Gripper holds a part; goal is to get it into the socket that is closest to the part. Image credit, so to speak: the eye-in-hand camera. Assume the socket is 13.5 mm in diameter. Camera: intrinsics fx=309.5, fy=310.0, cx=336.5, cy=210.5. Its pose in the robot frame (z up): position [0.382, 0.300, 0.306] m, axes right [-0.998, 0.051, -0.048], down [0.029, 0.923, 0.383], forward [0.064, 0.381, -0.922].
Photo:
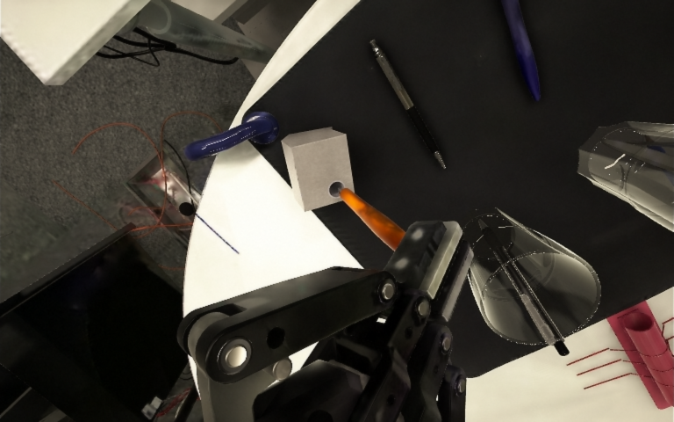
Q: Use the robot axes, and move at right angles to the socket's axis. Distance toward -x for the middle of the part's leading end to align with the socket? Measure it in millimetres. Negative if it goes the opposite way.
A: -1.1
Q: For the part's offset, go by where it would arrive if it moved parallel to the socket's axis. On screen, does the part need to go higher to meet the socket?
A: No
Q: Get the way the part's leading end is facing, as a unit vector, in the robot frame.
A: [0.33, 0.04, -0.94]
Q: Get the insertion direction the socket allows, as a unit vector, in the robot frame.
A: [0.40, 0.00, -0.92]
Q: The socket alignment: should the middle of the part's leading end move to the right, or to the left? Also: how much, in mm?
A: left, 1.1 mm
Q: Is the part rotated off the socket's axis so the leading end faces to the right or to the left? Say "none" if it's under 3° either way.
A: right
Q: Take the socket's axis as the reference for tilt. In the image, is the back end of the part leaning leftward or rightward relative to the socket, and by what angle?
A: Leftward, 4°
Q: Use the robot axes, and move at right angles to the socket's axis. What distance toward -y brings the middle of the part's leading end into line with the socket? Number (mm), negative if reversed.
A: -1.5
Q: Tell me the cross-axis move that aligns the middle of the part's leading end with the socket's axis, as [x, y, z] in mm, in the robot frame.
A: [1.1, 1.5, 0.5]
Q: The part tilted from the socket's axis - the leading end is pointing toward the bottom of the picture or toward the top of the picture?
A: down
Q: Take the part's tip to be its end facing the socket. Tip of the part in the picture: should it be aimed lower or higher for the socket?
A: higher
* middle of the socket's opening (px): [336, 189]
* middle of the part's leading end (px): [339, 188]
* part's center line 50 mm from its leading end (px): [359, 206]
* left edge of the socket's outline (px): [329, 190]
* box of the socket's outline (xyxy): [329, 181, 344, 197]
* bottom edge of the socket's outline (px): [336, 197]
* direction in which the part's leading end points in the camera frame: [-0.28, -0.31, 0.91]
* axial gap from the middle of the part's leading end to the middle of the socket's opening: 3.0 mm
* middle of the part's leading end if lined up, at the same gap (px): [338, 190]
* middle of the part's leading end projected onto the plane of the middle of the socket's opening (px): [337, 187]
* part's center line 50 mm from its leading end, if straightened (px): [364, 208]
